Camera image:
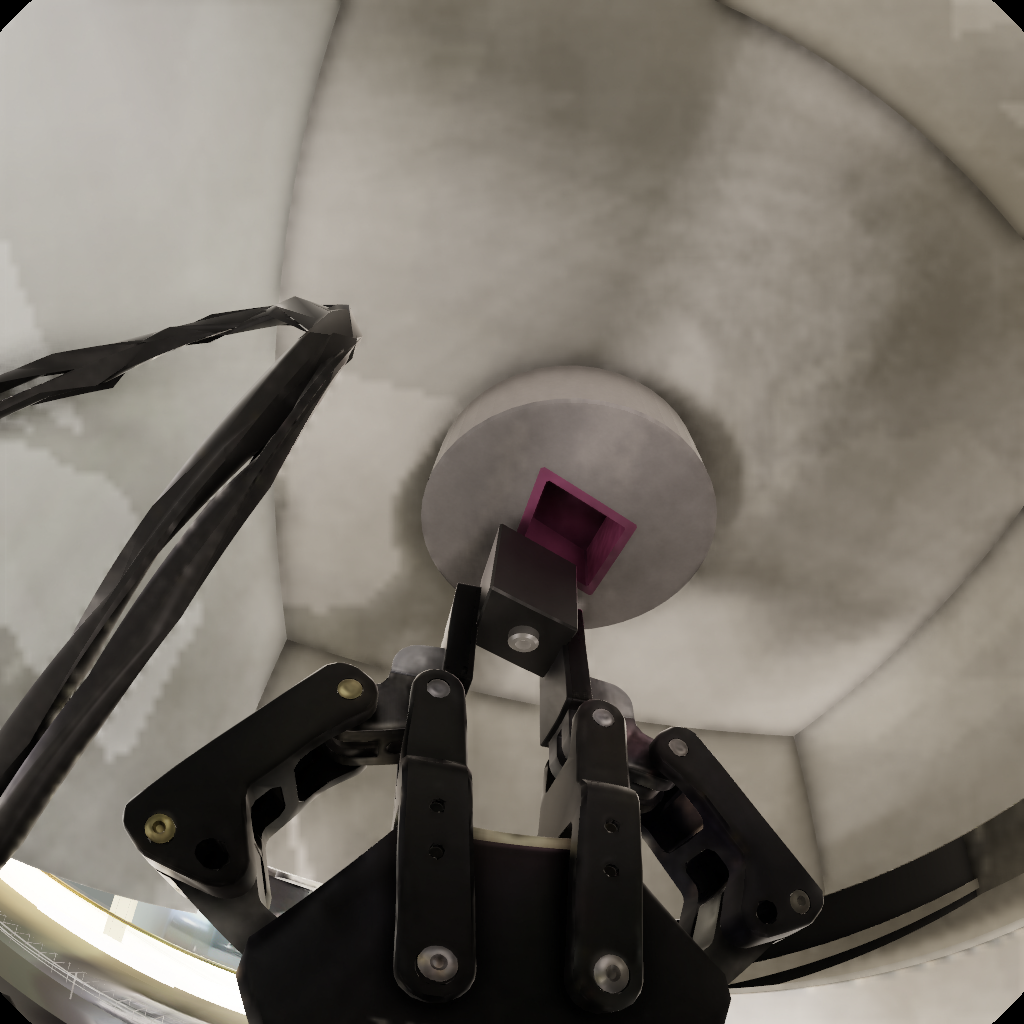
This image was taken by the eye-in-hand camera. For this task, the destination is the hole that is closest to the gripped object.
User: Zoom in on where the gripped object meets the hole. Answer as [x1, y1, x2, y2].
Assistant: [390, 430, 660, 700]
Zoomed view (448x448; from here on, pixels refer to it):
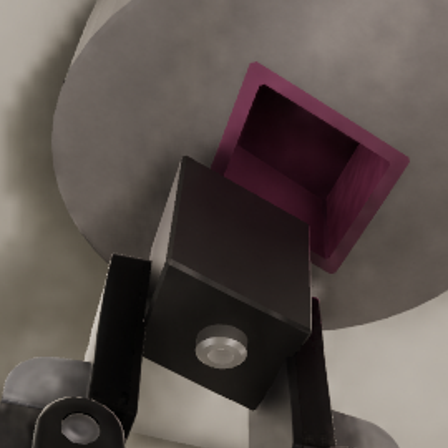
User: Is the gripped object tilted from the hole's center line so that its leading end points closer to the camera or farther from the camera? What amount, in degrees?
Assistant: Farther, 1°
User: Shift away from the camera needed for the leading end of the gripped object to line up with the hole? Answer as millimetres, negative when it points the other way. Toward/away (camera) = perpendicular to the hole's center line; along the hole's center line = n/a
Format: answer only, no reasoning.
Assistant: -10
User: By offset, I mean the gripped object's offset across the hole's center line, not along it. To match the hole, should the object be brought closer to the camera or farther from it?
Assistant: Closer
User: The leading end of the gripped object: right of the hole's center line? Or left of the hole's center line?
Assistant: Left
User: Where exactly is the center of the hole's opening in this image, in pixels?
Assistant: x=297, y=179
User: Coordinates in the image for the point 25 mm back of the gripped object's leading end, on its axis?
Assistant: x=215, y=346
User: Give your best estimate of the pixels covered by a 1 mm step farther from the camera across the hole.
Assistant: 4.3
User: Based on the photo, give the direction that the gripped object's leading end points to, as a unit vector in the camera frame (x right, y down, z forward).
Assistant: [0.08, -0.60, 0.79]
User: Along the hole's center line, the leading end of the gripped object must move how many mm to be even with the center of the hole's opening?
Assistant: 4 mm
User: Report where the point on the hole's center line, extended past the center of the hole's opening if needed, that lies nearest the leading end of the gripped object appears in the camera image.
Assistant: x=298, y=195
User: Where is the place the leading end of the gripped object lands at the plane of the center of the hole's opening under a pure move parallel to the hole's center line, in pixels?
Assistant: x=226, y=220
